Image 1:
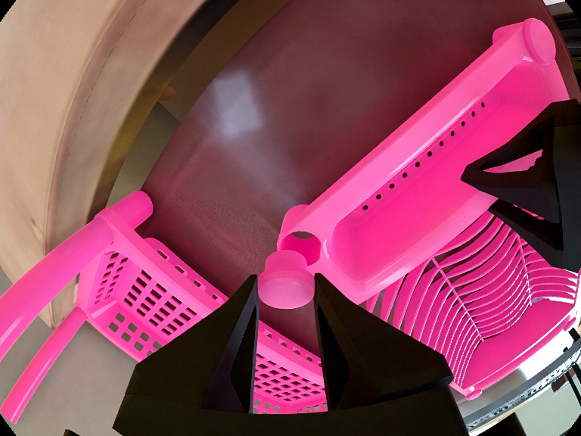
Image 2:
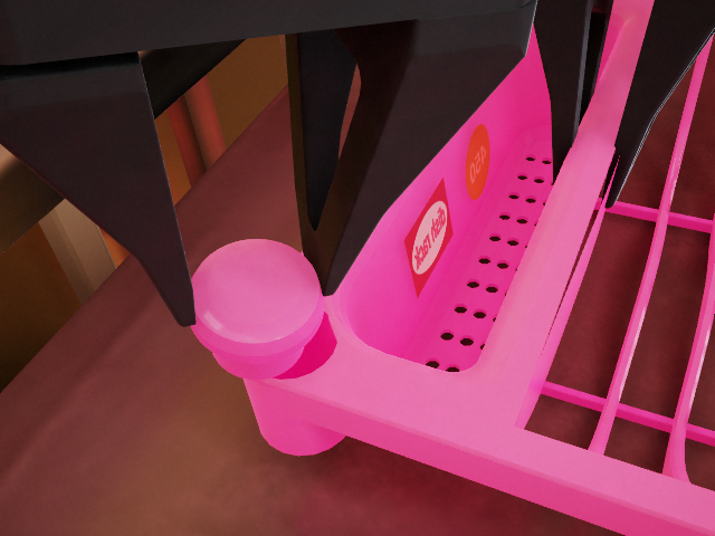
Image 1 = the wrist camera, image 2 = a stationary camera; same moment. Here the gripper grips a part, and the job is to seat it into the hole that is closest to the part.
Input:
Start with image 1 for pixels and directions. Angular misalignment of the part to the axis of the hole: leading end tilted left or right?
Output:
left
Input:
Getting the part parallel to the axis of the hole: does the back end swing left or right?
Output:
left
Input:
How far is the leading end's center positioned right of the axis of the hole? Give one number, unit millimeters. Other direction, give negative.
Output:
-7.2
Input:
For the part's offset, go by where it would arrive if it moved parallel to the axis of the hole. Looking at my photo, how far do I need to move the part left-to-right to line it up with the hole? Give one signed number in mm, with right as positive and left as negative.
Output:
+7.2 mm
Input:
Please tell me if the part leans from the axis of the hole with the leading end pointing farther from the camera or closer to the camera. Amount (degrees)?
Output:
10 degrees closer
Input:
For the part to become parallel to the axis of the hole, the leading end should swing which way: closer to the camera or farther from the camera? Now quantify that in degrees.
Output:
10 degrees farther
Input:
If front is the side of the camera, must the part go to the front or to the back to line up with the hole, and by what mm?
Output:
To the front, 4.7 mm.
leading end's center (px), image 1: (286, 264)
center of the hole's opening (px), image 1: (301, 249)
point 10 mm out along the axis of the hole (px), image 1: (300, 260)
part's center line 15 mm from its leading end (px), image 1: (286, 286)
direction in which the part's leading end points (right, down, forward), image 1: [-0.02, -0.61, 0.79]
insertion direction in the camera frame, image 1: [0.09, -0.44, 0.89]
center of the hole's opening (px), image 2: (290, 340)
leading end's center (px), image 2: (258, 337)
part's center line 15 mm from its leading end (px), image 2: (256, 301)
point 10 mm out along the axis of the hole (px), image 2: (284, 313)
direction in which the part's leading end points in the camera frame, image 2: [-0.08, 0.60, 0.80]
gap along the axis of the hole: 9.0 mm
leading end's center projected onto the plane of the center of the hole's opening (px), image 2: (264, 361)
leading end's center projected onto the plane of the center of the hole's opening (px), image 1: (287, 254)
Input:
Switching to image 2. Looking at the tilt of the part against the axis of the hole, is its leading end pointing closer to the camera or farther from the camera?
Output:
farther
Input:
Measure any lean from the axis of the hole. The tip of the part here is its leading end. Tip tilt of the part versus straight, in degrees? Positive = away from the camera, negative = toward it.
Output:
+11°
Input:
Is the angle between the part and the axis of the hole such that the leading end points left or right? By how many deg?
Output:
7 degrees left
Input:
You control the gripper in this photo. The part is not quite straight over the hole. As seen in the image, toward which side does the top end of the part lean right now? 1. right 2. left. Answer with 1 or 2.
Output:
1
